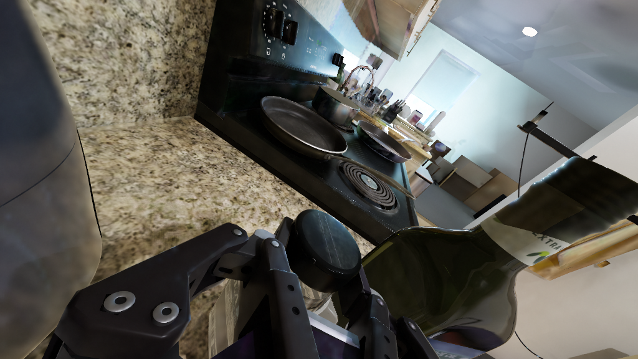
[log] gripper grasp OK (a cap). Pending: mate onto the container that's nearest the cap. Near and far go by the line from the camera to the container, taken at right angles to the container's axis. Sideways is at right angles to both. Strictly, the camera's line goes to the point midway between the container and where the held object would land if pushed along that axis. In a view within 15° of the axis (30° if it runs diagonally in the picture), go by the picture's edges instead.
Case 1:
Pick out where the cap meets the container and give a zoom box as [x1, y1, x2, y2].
[230, 190, 370, 330]
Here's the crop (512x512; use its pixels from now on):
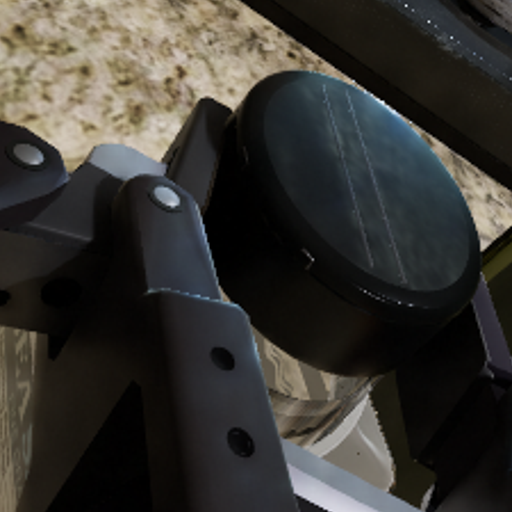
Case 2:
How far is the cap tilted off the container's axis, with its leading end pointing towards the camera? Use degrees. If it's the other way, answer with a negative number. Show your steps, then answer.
If it were straight, the cap would be seen about 43° from end-on
It's seen about 52° from end-on
Its back end leans 52 - 43 = 9° away from the camera, so its leading end points towards the camera
Answer: 9
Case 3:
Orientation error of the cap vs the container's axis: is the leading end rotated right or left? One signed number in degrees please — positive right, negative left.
-1
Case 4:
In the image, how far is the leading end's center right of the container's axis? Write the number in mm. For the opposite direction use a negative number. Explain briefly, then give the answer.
Leading end at (311, 237), container at (298, 278)
Gap along the axis ≈ 11.6 mm
Pushed straight on, it lands at (284, 267)
Its miss has a component of 17.2 px left
Scale that way ≈ 5.07 px/mm
Offset = 17.2 / 5.07 = 3.4 mm
Answer: -3.4
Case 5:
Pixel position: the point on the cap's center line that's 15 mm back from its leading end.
(355, 189)
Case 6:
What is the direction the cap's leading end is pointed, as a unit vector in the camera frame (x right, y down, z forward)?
[-0.56, 0.74, 0.36]
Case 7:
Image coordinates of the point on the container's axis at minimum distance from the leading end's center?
(326, 248)
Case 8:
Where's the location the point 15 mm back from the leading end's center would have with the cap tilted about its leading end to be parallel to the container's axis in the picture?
(349, 194)
